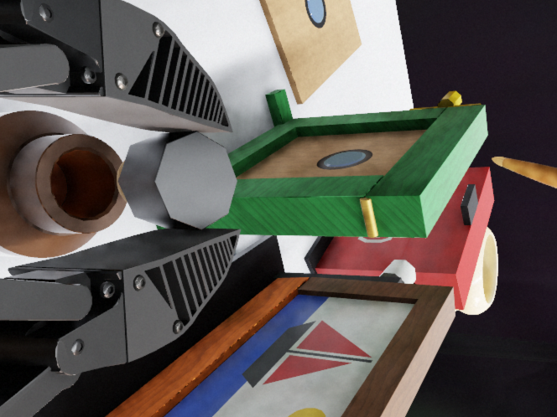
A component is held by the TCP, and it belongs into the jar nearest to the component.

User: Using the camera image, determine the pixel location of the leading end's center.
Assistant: (142, 181)
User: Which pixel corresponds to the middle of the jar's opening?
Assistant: (86, 184)
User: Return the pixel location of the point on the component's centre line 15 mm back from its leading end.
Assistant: (171, 181)
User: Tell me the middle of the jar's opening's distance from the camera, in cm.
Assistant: 21.1 cm
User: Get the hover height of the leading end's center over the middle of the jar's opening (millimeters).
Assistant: 14.2
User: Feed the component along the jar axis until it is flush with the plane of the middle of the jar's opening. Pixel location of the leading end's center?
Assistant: (112, 182)
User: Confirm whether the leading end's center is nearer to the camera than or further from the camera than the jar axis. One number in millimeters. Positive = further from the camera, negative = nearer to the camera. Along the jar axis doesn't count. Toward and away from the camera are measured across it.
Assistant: 10.1
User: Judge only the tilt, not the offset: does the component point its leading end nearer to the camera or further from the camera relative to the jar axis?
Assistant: further
